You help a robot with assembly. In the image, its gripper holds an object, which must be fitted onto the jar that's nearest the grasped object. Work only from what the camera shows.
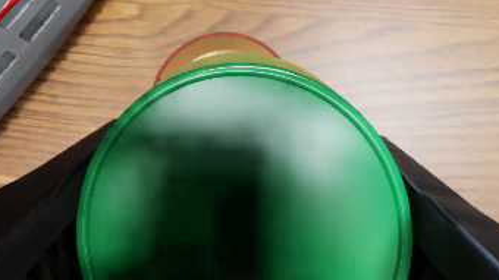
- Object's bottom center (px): [240, 183]
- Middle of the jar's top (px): [222, 101]
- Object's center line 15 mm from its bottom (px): [241, 216]
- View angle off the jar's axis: 11 deg
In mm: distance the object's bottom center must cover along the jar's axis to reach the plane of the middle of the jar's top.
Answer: Hard to tell when looking along the axis: about 25 to 40 mm. A side view would settle it.
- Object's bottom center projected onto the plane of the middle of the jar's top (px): [242, 178]
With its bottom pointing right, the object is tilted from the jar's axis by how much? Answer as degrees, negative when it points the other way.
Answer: -1
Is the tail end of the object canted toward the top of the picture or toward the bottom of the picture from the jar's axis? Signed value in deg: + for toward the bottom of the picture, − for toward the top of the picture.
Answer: 23
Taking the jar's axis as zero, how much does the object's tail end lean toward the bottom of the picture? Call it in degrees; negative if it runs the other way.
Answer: 23
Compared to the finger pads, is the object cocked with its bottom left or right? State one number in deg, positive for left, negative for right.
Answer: 0
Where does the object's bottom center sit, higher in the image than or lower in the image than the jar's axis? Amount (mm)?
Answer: 27.6 mm lower
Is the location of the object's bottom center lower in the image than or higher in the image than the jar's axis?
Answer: Lower
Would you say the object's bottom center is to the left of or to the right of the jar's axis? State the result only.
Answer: Right
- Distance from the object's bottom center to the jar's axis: 28.6 mm
